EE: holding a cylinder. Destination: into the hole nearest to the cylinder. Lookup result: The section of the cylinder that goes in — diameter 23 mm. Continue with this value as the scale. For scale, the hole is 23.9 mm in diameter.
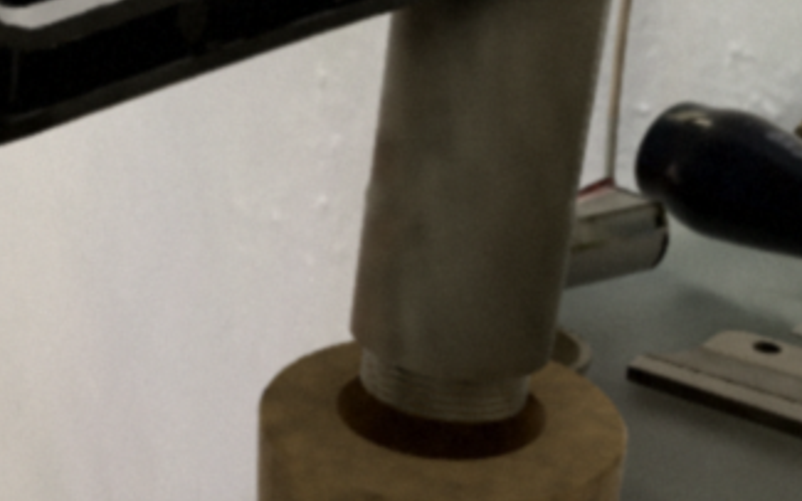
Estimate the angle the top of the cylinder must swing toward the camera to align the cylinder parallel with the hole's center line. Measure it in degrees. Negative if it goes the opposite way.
+4.7
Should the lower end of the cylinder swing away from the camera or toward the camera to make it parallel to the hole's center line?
Away
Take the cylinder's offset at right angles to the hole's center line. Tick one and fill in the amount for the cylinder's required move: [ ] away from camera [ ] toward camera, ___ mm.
Toward camera, 1.9 mm
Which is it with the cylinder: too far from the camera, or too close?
Too far from the camera, 1.9 mm.
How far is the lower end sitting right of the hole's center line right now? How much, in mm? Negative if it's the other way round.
0.0
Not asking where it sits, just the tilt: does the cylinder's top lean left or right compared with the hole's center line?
Right
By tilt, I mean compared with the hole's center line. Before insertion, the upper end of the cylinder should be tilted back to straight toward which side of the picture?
Left
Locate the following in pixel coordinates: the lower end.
(441, 389)
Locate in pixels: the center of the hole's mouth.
(440, 407)
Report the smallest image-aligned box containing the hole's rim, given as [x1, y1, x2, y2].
[336, 362, 545, 460]
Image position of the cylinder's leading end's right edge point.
(525, 402)
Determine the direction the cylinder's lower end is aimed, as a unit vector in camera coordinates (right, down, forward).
[-0.11, 0.95, 0.28]
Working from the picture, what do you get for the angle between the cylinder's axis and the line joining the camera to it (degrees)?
68.5
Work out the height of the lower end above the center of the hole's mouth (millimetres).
1.3
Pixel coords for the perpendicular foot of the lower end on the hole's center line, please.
(441, 397)
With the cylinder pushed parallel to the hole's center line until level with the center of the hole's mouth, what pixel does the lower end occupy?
(441, 399)
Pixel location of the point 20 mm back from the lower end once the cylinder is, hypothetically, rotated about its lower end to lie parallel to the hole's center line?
(453, 225)
